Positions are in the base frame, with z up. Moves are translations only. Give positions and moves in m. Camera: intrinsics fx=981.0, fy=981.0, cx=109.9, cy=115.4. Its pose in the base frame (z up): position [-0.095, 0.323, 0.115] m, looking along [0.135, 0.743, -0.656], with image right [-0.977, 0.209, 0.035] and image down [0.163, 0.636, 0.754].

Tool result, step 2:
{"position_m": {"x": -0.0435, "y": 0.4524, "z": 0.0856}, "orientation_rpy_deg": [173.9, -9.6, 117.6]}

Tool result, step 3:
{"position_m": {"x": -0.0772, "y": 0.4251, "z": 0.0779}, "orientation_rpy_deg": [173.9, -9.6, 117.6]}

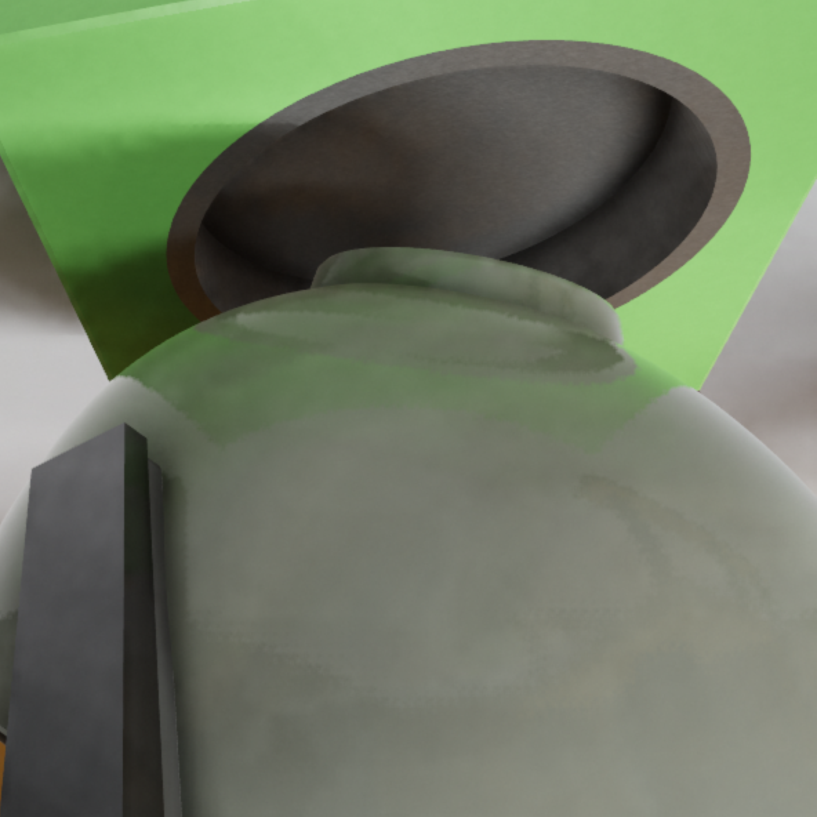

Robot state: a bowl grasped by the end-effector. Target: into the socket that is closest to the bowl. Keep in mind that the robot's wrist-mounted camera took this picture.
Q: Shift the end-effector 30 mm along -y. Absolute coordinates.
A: {"x": -0.0772, "y": 0.3951, "z": 0.0779}
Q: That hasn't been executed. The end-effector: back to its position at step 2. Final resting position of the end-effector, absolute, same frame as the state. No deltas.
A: {"x": -0.0435, "y": 0.4524, "z": 0.0856}
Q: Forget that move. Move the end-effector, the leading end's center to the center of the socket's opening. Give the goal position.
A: {"x": -0.0772, "y": 0.4252, "z": 0.0682}
